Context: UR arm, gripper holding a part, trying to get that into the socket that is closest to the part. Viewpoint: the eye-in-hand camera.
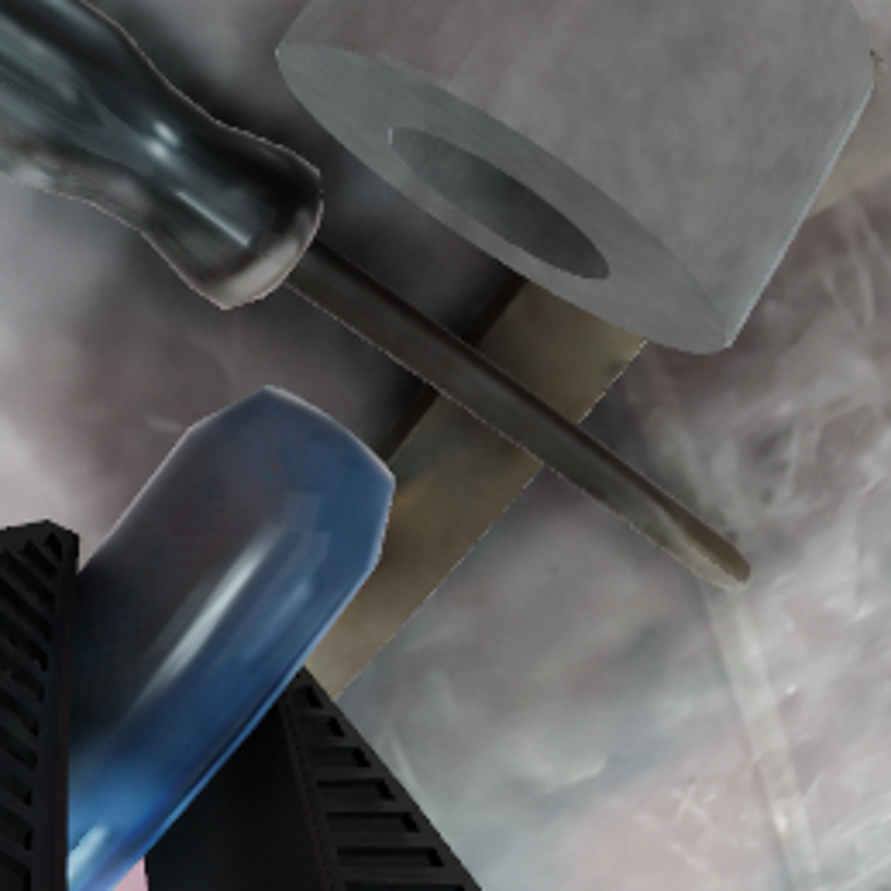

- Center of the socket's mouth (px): (497, 205)
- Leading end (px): (339, 422)
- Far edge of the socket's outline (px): (483, 226)
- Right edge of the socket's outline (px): (606, 279)
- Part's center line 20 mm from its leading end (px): (221, 577)
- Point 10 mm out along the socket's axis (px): (442, 290)
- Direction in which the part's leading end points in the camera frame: [0.58, -0.79, -0.20]
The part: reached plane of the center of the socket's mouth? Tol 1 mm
No
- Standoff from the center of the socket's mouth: 26.0 mm
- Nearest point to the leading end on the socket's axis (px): (349, 430)
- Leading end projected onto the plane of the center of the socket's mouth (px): (484, 203)
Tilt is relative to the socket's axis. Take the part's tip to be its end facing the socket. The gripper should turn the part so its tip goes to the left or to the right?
So the tip goes to the left.
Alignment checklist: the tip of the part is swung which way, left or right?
right
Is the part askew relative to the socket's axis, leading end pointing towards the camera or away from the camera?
Towards
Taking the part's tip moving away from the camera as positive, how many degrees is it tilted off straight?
-9°
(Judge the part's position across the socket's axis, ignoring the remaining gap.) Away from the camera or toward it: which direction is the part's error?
Away from the camera.
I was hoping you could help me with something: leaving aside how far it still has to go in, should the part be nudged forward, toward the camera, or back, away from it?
forward
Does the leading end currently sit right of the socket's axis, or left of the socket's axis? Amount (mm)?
1.2 mm left
